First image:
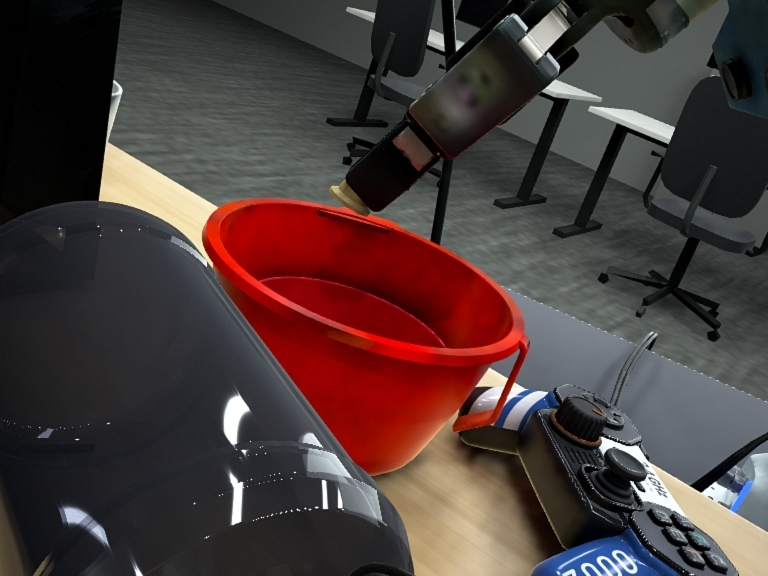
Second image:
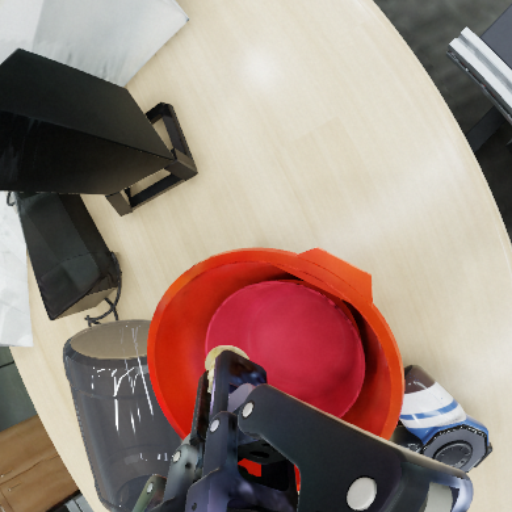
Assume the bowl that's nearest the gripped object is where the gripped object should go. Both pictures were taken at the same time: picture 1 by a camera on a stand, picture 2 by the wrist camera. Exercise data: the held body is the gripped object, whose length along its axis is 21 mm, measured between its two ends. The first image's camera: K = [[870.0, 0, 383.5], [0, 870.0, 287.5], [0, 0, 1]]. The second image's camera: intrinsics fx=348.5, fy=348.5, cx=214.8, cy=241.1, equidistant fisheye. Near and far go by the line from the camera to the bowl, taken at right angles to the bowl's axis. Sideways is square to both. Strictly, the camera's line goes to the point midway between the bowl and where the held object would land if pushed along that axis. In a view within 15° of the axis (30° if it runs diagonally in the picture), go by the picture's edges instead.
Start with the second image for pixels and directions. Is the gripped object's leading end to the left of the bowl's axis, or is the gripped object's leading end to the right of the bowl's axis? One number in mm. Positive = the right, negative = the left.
-19

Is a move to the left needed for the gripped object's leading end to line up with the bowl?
no

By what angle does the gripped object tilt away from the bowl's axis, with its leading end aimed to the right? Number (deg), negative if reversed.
-15

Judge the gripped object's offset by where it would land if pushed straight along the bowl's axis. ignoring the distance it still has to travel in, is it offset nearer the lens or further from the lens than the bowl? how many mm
nearer the lens, 14 mm

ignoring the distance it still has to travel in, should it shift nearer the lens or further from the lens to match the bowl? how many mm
further from the lens, 14 mm

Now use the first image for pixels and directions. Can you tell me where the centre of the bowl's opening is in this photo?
(369, 267)

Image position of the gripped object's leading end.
(348, 202)

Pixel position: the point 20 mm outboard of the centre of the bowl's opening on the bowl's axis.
(384, 226)

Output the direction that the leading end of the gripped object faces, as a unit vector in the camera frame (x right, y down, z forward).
[-0.56, 0.78, 0.26]

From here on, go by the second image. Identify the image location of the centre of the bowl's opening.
(257, 389)

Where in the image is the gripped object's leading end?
(228, 365)

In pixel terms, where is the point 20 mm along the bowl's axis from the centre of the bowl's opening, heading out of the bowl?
(241, 409)

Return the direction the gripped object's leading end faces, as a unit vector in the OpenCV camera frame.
[0.24, -0.20, 0.95]

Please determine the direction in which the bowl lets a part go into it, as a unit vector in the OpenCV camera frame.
[0.49, -0.10, 0.87]

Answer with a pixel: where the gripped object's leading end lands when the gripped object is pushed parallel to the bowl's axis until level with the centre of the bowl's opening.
(247, 348)

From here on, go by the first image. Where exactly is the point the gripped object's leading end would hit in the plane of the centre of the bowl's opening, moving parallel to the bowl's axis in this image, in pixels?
(335, 243)
